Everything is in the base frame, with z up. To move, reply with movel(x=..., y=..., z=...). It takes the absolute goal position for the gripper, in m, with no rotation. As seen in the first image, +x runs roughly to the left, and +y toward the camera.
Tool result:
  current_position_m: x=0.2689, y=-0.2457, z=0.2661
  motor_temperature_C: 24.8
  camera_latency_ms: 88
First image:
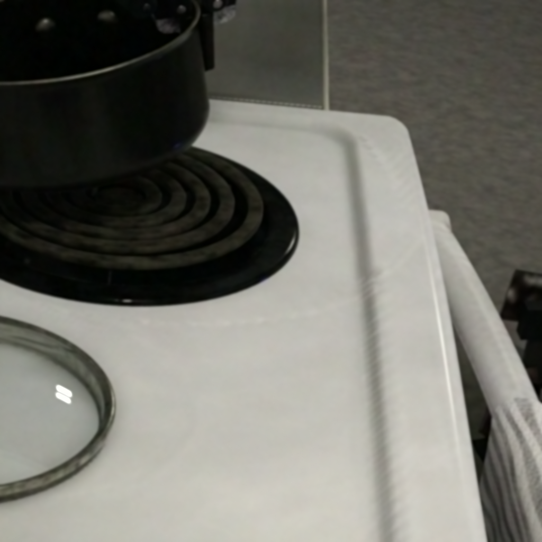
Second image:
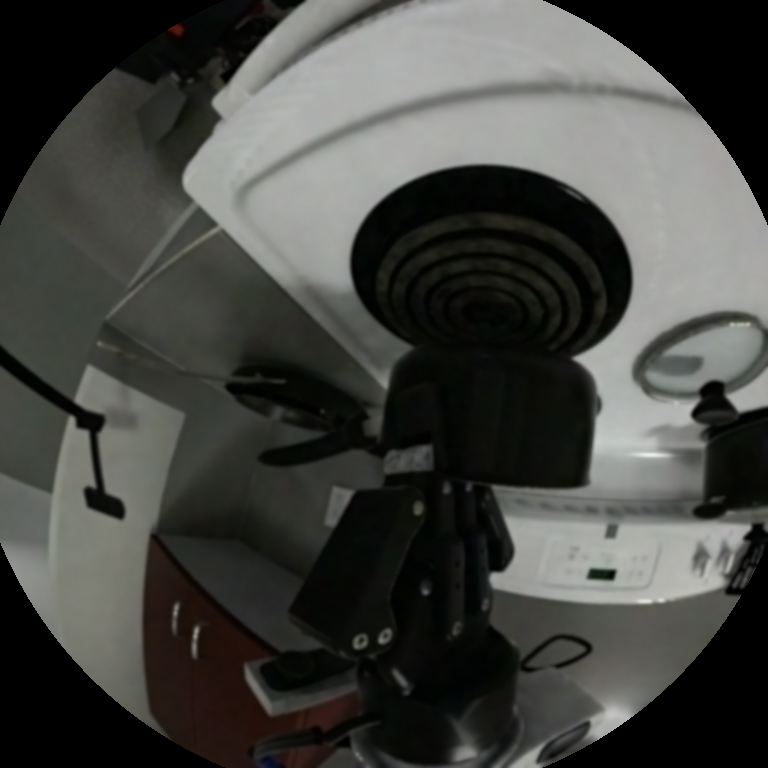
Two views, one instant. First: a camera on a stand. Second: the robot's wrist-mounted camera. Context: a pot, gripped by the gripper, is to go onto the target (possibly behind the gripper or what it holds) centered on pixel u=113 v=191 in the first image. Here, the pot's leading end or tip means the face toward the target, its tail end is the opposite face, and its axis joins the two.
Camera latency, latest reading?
88 ms
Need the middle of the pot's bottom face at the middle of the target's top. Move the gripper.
movel(x=0.2523, y=-0.2513, z=0.2377)
